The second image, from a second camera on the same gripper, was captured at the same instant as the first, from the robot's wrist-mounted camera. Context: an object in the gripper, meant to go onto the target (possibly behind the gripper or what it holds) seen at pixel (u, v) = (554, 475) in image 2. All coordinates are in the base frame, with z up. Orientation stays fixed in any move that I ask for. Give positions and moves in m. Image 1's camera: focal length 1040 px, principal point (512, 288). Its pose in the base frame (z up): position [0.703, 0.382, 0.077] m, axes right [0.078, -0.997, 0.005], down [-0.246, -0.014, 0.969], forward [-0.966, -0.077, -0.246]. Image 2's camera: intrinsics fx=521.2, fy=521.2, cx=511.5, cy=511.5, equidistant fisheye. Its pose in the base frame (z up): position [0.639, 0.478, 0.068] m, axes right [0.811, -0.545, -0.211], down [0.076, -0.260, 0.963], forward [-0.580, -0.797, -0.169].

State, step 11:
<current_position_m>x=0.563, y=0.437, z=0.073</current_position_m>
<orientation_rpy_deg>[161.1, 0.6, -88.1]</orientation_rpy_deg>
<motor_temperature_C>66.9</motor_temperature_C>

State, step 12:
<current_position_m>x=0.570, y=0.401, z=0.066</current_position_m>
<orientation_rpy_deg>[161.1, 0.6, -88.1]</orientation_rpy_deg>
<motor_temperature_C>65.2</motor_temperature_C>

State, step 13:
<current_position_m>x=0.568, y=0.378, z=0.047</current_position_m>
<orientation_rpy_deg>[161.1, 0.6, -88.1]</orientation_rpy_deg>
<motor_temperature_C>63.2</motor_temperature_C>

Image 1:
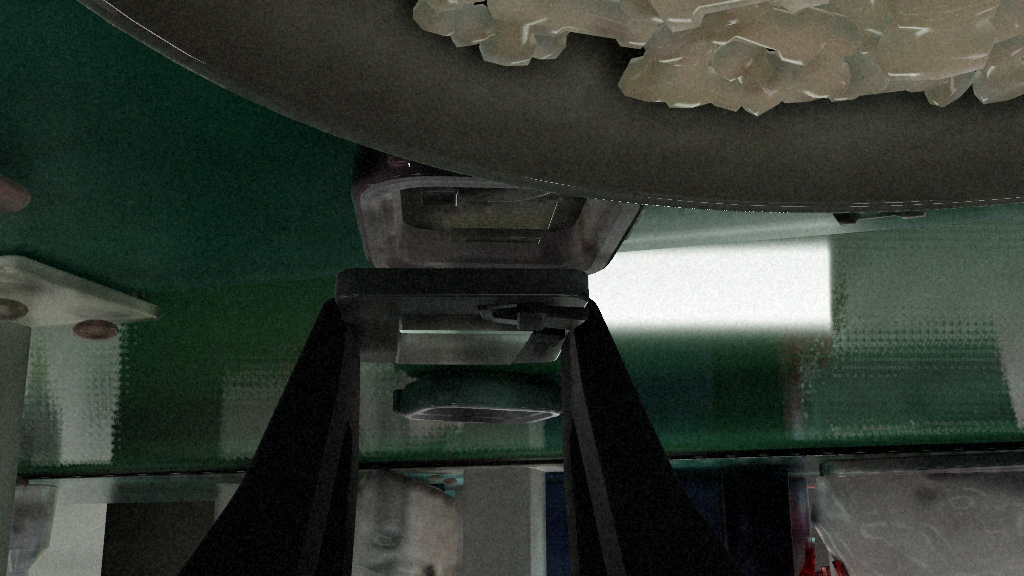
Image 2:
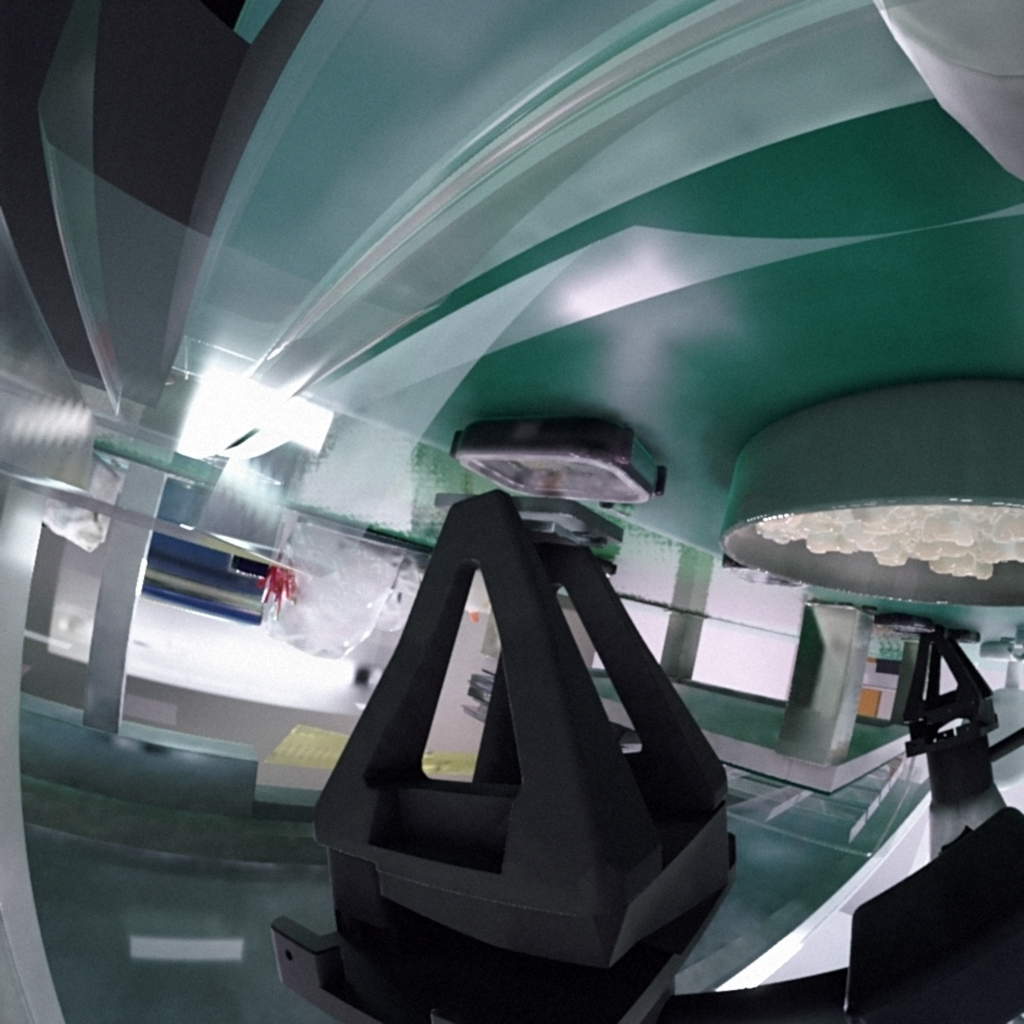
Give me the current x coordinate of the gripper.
0.568 m

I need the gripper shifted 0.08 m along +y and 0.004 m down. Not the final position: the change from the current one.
x=0.000, y=0.080, z=-0.004
